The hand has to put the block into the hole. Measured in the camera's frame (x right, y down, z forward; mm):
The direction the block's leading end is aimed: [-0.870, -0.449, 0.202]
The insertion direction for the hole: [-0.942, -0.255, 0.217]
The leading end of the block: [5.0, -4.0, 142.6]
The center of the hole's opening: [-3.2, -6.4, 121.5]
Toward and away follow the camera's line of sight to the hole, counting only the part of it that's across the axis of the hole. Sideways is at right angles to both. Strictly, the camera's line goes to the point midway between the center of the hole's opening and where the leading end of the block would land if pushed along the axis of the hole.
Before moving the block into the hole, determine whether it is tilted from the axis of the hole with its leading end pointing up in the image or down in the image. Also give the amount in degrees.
11.9° up

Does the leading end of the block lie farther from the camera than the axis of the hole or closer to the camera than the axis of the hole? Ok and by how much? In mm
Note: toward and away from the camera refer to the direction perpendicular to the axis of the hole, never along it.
22 mm farther

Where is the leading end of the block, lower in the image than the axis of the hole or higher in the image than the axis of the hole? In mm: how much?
1 mm lower
